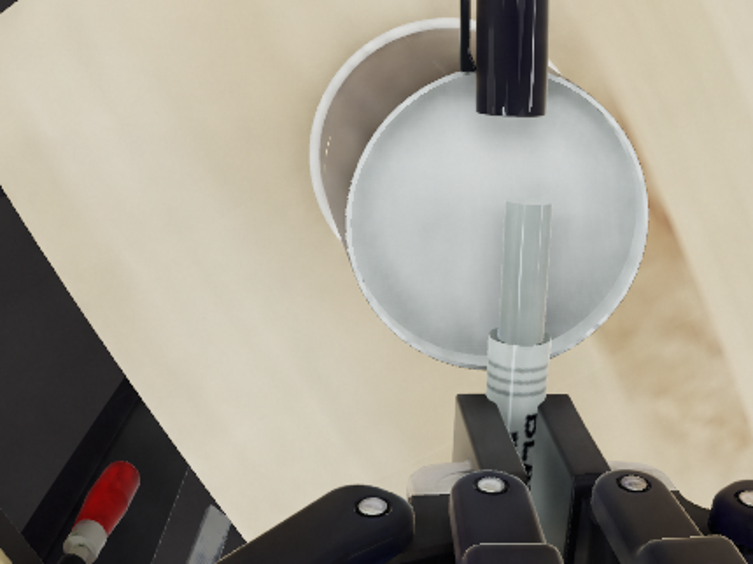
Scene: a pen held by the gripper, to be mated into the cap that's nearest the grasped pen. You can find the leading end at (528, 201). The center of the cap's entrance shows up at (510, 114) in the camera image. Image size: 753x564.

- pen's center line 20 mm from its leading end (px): (522, 303)
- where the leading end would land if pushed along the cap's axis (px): (532, 114)
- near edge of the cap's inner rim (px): (510, 116)
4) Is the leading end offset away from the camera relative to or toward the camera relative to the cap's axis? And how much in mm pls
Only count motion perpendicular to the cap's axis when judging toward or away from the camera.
Can't tell exactly from this view: probably between 4.0 mm toward and 13.0 mm away. I'd look again from closer, or from another side.
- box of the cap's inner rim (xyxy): [481, 111, 539, 117]
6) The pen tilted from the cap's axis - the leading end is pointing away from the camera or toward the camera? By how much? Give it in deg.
away, 2°
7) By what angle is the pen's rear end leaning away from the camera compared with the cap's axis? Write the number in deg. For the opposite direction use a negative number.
-2
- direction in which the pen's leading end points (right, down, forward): [0.01, -0.94, -0.33]
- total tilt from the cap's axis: 2°
